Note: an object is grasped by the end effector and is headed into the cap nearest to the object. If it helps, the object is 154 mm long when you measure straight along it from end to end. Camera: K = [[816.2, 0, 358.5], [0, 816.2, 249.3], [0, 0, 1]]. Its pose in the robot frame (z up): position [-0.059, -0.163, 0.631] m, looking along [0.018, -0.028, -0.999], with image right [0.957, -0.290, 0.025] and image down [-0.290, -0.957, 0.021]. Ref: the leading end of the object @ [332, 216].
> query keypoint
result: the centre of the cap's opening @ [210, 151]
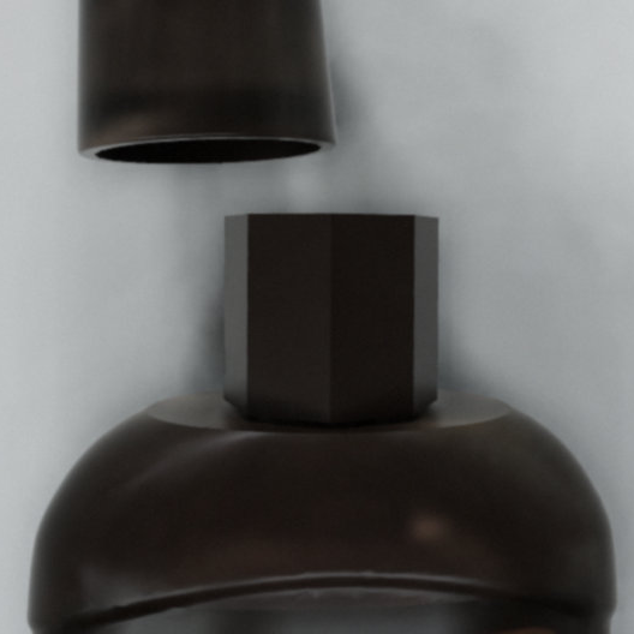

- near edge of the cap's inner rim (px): [200, 139]
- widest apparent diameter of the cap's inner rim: 224 px
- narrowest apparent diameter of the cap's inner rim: 23 px
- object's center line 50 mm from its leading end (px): [328, 621]
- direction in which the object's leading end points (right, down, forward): [0.01, -1.00, -0.01]
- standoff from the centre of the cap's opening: 8.7 mm
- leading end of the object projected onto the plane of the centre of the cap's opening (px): [328, 145]
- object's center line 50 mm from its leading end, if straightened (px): [351, 619]
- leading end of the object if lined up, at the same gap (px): [214, 222]
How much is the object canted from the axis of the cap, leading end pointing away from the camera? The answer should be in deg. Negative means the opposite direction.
0
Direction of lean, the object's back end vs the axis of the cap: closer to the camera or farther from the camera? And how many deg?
0°
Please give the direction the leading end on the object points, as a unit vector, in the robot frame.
[0.30, 0.95, -0.01]
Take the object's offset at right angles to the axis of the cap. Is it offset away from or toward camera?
Toward
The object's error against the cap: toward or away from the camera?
Toward
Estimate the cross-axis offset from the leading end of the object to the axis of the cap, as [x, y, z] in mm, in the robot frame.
[-14.2, 3.6, -1.9]
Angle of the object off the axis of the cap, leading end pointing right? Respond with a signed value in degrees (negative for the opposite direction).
+3
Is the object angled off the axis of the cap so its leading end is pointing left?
no
